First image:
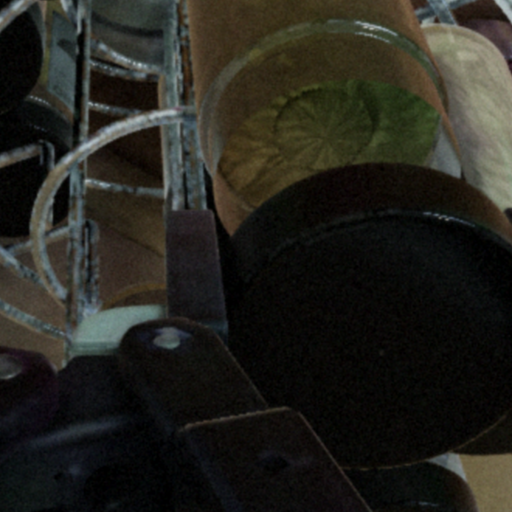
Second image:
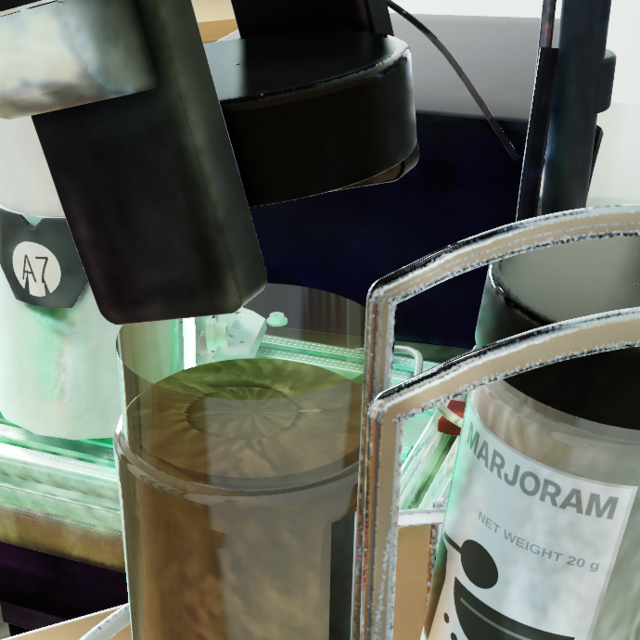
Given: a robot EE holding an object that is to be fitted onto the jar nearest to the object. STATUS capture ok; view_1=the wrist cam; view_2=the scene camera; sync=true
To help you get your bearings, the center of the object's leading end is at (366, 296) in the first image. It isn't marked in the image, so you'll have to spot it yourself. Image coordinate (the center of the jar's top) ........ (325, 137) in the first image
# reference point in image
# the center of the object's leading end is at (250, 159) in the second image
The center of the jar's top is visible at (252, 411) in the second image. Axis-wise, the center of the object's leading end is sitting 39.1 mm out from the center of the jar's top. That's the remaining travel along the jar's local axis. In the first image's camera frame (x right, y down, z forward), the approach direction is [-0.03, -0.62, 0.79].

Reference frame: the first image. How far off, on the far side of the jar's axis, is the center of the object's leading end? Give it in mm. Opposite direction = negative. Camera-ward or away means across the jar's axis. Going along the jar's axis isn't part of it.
0.4
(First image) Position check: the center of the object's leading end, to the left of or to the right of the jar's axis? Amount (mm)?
0.0 mm
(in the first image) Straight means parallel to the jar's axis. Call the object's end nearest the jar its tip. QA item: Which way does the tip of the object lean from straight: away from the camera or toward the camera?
The tip leans 7° away from the camera.
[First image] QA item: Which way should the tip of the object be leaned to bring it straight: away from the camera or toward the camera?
The tip should be leaned 7° toward the camera.
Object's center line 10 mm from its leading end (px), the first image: (378, 340)
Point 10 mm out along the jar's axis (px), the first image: (334, 172)
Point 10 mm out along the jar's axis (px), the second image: (251, 352)
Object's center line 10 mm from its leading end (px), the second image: (240, 84)
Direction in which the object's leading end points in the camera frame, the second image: [0.13, 0.87, 0.48]
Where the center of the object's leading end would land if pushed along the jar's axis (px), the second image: (255, 411)
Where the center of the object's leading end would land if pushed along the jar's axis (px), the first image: (326, 139)
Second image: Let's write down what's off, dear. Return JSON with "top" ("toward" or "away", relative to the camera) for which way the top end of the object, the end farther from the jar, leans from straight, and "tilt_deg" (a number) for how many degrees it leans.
{"top": "away", "tilt_deg": 2}
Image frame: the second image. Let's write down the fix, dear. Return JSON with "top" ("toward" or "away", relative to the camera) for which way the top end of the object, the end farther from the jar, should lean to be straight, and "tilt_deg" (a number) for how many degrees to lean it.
{"top": "toward", "tilt_deg": 2}
